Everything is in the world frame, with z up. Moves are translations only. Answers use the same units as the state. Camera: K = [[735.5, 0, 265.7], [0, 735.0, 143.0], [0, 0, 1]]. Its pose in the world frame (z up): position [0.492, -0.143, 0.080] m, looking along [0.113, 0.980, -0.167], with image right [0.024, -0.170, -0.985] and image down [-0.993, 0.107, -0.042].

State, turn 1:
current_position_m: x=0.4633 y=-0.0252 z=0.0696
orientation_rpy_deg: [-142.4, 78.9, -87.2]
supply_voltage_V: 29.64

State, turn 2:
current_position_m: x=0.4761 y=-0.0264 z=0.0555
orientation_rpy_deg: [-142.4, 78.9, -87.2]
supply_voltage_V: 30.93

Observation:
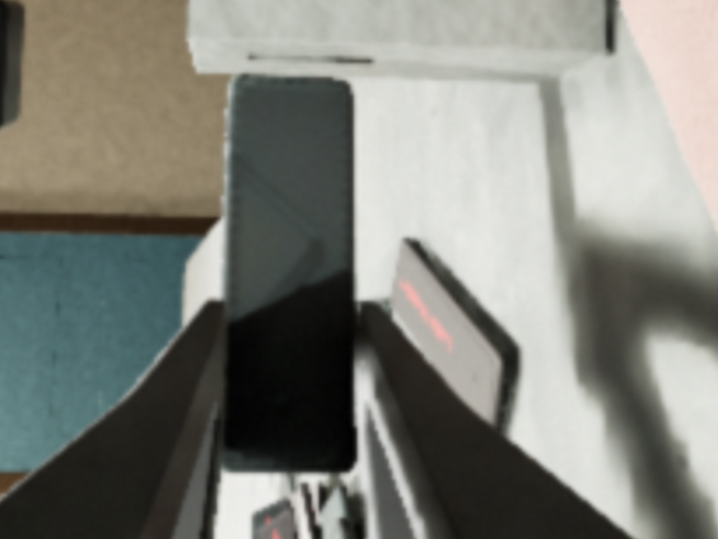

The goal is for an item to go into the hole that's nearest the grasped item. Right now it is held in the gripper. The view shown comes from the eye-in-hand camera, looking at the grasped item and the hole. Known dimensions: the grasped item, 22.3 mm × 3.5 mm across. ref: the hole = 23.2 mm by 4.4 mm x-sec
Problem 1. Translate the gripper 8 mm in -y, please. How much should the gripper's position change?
x=0.0000 y=-0.0080 z=0.0000
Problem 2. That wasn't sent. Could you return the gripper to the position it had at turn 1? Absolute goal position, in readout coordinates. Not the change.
x=0.4633 y=-0.0252 z=0.0696
